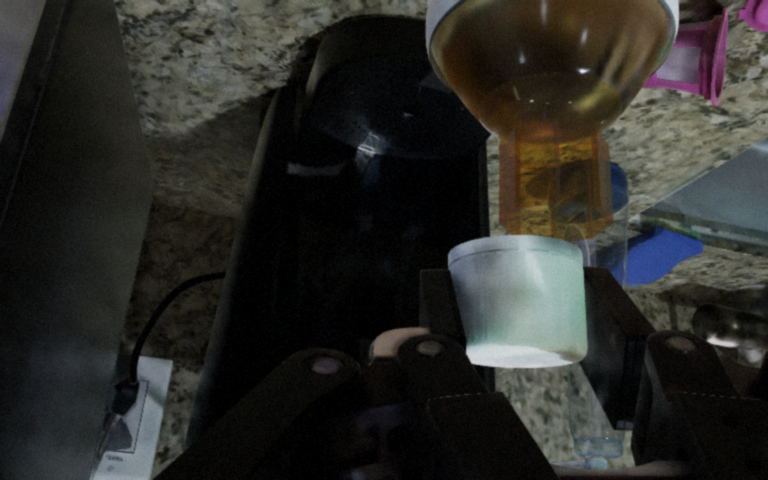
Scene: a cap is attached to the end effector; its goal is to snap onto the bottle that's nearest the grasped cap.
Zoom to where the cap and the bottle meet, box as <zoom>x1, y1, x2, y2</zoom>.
<zoom>360, 120, 650, 410</zoom>
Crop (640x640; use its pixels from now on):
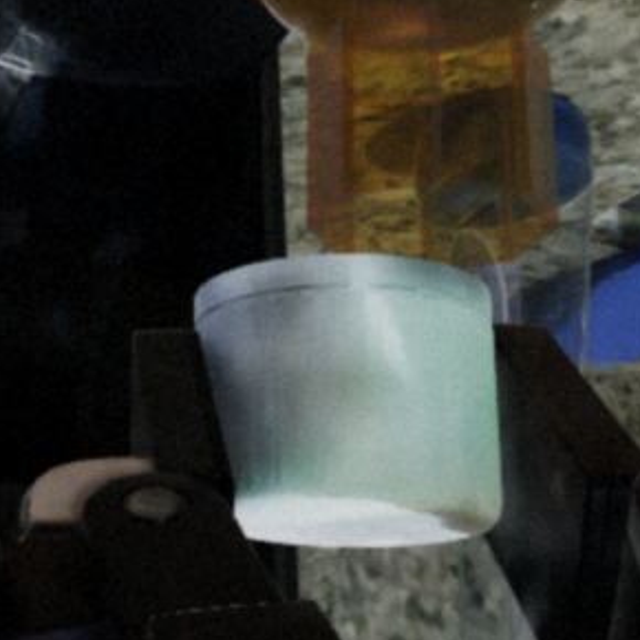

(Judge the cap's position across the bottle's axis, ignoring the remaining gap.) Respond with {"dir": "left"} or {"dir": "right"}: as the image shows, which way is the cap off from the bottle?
{"dir": "left"}

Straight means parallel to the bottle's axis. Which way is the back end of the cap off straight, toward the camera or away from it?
Away from the camera, by 2.9°.

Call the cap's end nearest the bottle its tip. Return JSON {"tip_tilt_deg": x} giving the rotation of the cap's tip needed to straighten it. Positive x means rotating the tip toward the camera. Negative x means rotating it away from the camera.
{"tip_tilt_deg": -2.9}

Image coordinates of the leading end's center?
(339, 299)

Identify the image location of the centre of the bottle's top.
(431, 229)

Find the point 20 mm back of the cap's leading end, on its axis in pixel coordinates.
(341, 481)

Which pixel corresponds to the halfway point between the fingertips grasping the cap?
(326, 406)

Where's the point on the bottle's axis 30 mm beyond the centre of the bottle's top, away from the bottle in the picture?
(438, 498)

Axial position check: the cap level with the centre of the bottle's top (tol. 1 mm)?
No

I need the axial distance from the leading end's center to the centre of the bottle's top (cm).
0.82 cm

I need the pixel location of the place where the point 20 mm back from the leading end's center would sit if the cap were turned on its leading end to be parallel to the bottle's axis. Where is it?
(339, 479)

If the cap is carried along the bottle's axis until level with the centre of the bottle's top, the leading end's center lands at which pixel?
(339, 230)
